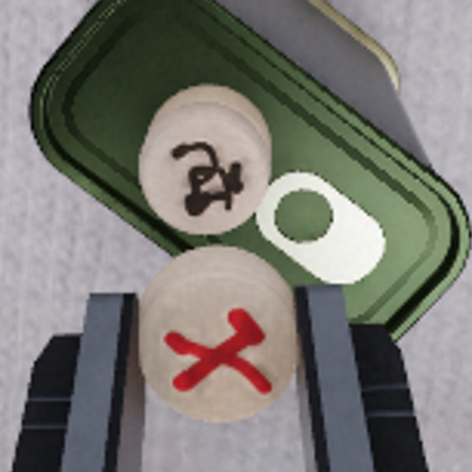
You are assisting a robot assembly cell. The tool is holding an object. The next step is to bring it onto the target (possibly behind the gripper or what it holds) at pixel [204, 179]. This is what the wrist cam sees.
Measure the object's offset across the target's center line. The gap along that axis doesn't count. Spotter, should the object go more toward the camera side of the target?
Yes
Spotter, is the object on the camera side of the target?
No
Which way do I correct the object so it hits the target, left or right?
left
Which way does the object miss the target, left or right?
right
